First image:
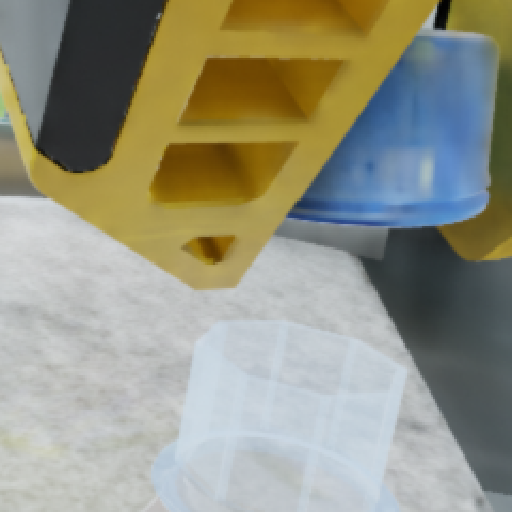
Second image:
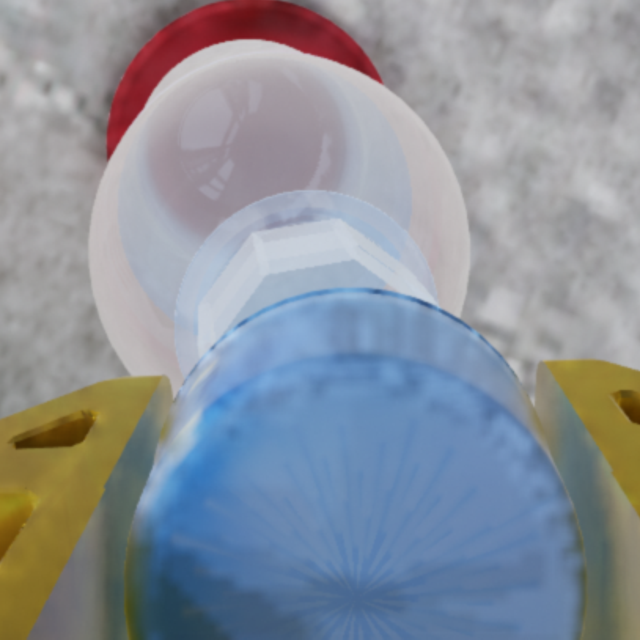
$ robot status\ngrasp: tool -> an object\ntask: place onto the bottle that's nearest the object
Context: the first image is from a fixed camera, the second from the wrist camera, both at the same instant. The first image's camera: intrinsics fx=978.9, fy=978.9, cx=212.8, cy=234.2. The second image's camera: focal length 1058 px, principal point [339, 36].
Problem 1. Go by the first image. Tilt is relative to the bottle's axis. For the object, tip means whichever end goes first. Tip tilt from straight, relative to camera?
2.9° away from the camera.
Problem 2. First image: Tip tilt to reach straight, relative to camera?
2.9° toward the camera.
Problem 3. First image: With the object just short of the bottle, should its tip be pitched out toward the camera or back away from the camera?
Out toward the camera
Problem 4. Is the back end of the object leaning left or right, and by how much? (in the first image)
Left, 6.5°
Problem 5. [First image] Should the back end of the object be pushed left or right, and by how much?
Right, 6.5°
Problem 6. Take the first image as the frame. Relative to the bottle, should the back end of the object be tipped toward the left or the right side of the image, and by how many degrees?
Toward the right side, 6.5 degrees
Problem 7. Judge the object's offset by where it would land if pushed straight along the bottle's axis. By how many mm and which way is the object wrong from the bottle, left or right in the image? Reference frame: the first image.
0.8 mm right
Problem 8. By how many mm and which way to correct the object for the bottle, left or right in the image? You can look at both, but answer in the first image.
0.8 mm left
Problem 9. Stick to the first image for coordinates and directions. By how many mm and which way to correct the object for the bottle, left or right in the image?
0.8 mm left
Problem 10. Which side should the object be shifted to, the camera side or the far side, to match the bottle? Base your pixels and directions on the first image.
The far side, 1.7 mm.
